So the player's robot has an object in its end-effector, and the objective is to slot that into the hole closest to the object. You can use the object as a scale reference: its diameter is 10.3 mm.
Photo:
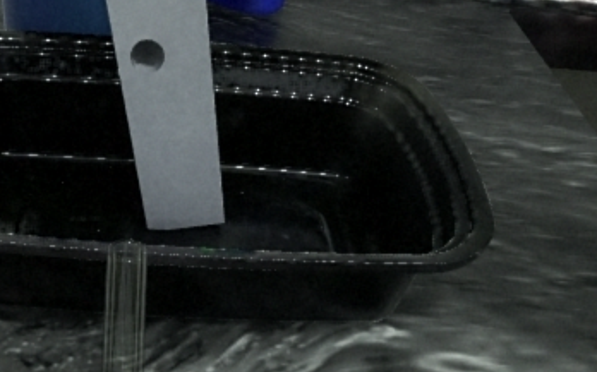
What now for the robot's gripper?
Tilt the object's tail end 20° towards the camera, pivoting on its leading end. Shift the object 6 mm right and 2 mm away from the camera. Then slide it straight in.

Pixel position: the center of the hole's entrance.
[147, 56]

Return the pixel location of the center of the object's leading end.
[127, 249]

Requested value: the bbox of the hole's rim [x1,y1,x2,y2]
[130, 39, 164, 73]

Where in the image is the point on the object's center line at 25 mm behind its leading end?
[123, 337]

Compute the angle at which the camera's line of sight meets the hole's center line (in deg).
25°

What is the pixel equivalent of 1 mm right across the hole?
2.8

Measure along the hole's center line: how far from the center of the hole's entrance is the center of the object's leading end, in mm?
113 mm

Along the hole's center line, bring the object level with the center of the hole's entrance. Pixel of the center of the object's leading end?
[129, 49]

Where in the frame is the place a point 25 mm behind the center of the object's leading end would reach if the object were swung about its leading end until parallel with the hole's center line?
[126, 317]
